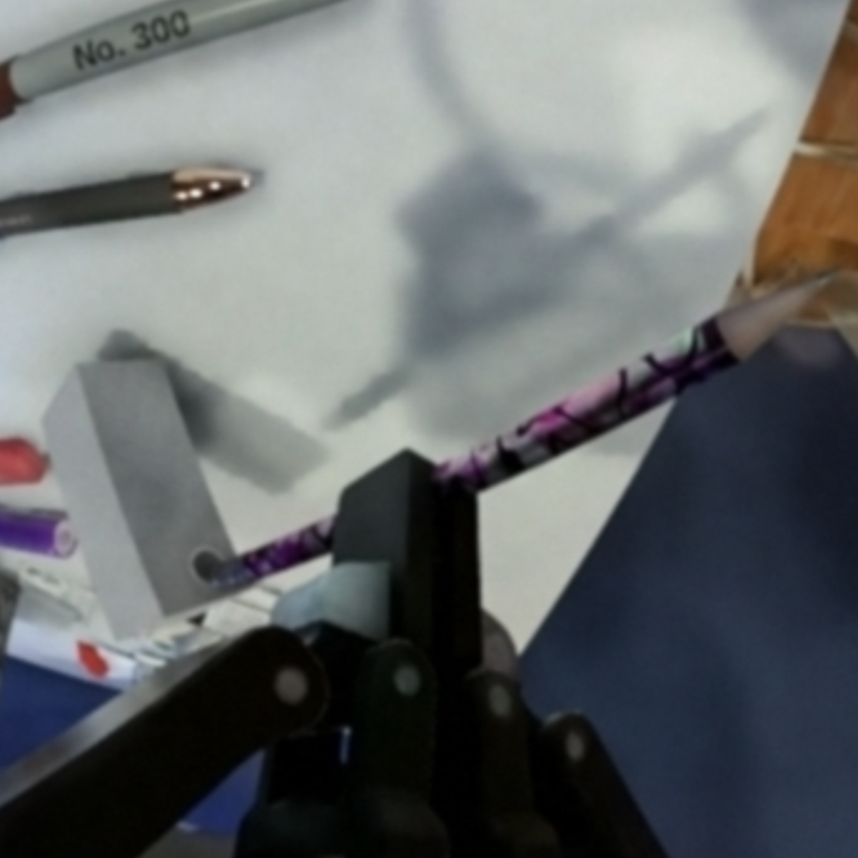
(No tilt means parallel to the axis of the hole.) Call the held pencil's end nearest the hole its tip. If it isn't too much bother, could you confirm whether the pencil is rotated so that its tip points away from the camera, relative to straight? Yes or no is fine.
Yes

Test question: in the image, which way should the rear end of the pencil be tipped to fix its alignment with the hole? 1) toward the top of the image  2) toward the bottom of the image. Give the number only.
1

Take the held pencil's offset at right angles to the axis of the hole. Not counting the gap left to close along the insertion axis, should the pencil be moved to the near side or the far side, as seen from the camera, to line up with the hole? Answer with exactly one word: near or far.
far

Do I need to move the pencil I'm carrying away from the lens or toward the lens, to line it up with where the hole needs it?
I need to move it away from the lens.

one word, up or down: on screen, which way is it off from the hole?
down

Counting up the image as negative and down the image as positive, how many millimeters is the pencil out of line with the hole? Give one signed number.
+4.7 mm

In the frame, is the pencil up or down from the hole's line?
It's down from the line in the frame.
